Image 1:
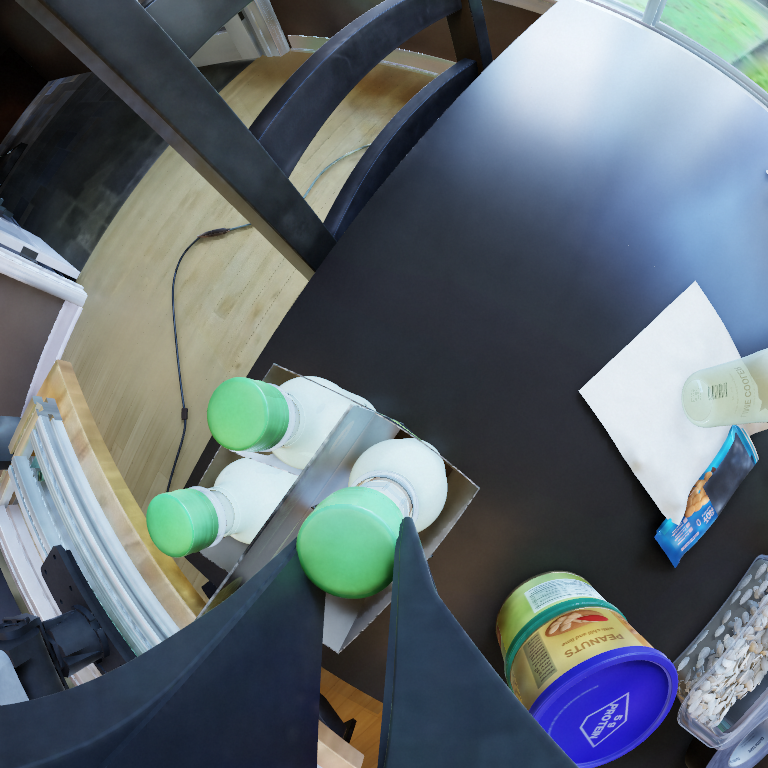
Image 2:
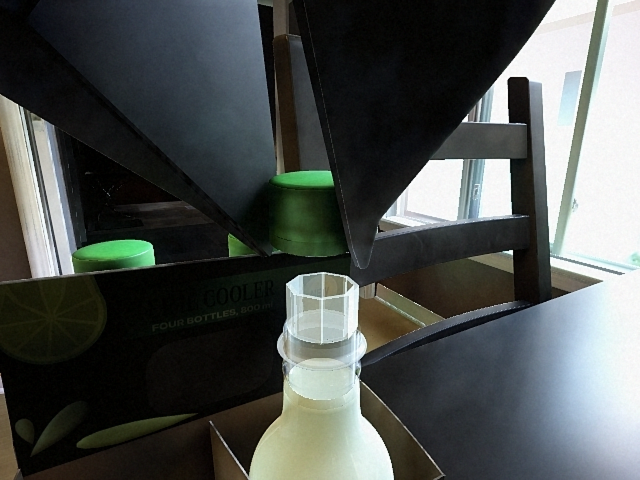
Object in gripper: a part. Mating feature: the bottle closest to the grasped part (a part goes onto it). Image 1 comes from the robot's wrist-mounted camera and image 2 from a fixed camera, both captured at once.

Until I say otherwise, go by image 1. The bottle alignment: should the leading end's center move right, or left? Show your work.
Leading end at [359, 531], bottle at [372, 517]
Gap along the axis ≈ 13.6 mm
Pushed straight on, it lands at [368, 521]
Its miss has a component of 3.5 px left
Scale that way ≈ 3.24 px/mm
Offset = 3.5 / 3.24 = 1.1 mm
Final answer: right
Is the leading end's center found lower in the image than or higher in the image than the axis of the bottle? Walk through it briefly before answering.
Leading end at [359, 531], bottle at [372, 517]
Gap along the axis ≈ 13.6 mm
Pushed straight on, it lands at [368, 521]
Its miss has a component of 3.5 px toward the bottom of the picture
Scale that way ≈ 3.15 px/mm
Offset = 3.5 / 3.15 = 1.1 mm
Final answer: lower
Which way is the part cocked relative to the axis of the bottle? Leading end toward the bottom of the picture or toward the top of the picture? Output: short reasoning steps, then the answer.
Leading end at [359, 531]
10 mm back along its center line: [352, 544]
If it were straight, that would be at [350, 541]
The difference has a component of 3.2 px toward the bottom of the picture
At about 3.83 px/mm, that's 3.2 / 3.83 = 0.8 mm
Its tail end leans asin(0.8 / 10) = 5° that way, so its leading end points toward the top of the picture
Final answer: up
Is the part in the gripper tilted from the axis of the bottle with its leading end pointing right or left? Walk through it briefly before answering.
Leading end at [359, 531]
10 mm back along its center line: [352, 544]
If it were straight, that would be at [350, 541]
The difference has a component of 1.4 px right
At about 4.0 px/mm, that's 1.4 / 4.0 = 0.4 mm
Its tail end leans asin(0.4 / 10) = 2° that way, so its leading end points left
Final answer: left
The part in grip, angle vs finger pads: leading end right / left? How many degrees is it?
0 deg
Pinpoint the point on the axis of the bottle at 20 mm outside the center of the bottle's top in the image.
[358, 533]
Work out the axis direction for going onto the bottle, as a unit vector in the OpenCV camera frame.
[0.15, 0.14, 0.98]
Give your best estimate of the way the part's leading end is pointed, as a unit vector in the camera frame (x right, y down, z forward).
[0.11, 0.06, 0.99]
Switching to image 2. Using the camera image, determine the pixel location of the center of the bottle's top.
[322, 284]
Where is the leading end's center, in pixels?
[316, 238]
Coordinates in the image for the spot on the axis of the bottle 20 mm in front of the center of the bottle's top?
[322, 215]
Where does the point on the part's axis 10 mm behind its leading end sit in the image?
[316, 203]
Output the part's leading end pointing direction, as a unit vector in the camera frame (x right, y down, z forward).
[0.00, 0.94, 0.35]
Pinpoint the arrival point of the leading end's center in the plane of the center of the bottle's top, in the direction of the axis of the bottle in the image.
[316, 285]
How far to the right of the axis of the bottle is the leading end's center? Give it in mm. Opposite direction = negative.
-1.5
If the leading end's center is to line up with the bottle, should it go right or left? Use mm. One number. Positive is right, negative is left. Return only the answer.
1.5
